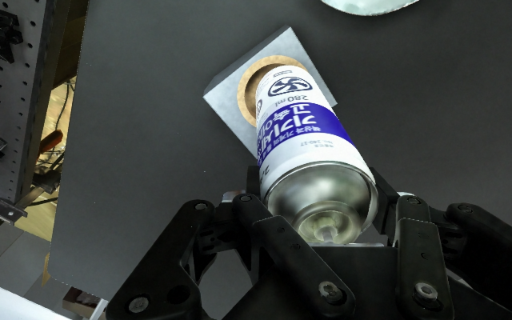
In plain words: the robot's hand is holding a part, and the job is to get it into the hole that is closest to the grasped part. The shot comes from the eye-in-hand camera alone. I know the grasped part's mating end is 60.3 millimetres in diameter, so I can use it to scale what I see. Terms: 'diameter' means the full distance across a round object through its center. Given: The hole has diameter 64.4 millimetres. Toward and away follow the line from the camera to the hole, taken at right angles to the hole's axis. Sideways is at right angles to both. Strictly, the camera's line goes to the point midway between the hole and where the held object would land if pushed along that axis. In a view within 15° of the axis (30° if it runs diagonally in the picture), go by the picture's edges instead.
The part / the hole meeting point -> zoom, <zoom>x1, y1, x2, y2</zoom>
<zoom>150, 0, 390, 240</zoom>
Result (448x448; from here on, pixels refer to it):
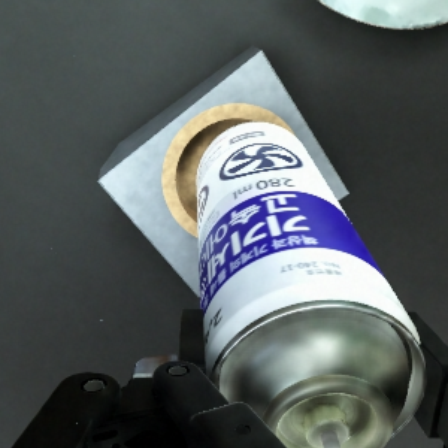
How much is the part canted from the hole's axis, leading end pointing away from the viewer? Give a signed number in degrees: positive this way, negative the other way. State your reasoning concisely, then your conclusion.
If it were straight, the part would be seen about 19° from end-on
It's seen about 21° from end-on
Its tail end leans 21 - 19 = 2° away from the viewer, so its leading end points toward the viewer
Answer: -2
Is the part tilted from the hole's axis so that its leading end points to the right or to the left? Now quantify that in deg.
Right, 5 degrees
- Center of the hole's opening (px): [234, 179]
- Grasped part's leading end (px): [252, 177]
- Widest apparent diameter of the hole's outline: 119 px
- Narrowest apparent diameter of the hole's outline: 112 px
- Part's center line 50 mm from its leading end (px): [264, 215]
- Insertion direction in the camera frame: [-0.08, -0.49, 0.87]
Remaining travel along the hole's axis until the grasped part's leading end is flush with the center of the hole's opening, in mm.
Unclear from this far: roughly 0 to 20 mm. A closer look would help.
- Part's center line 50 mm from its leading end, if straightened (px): [272, 208]
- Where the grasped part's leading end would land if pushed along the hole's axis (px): [250, 172]
